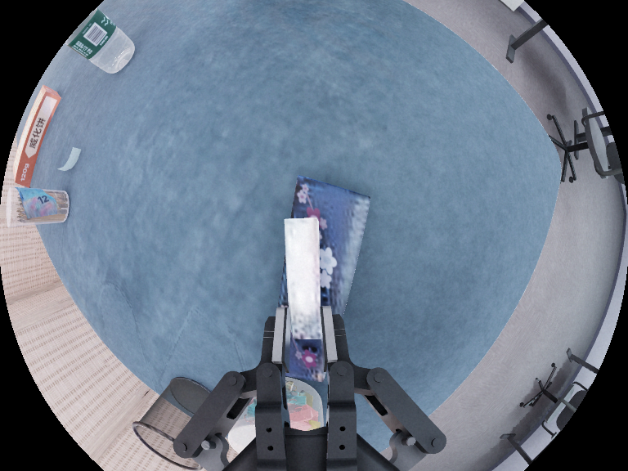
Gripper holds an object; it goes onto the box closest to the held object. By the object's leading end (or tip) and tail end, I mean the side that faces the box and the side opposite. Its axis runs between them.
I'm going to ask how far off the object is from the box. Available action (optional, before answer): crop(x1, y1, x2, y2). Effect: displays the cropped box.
crop(110, 50, 480, 420)
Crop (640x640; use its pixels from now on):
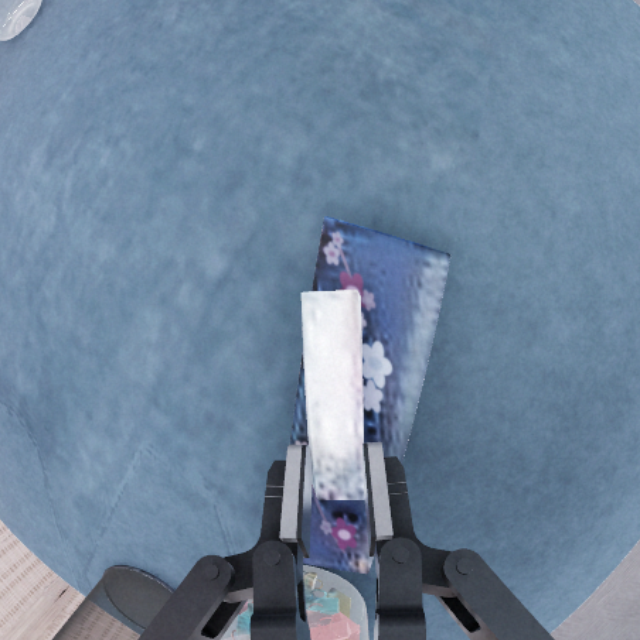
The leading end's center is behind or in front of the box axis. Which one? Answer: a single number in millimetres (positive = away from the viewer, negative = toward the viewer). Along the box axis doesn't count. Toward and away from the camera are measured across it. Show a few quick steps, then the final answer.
Leading end at (334, 397), box at (348, 423)
Gap along the axis ≈ 16.3 mm
Pushed straight on, it lands at (336, 387)
Its miss has a component of 35.1 px toward the viewer
Scale that way ≈ 2.25 px/mm
Offset = 35.1 / 2.25 = 15.6 mm
Answer: -15.6
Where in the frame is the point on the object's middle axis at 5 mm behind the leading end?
(334, 401)
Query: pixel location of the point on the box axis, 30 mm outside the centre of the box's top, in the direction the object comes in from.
(348, 451)
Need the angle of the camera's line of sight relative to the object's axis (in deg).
15
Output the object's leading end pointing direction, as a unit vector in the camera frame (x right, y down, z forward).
[-0.02, -0.06, 1.00]
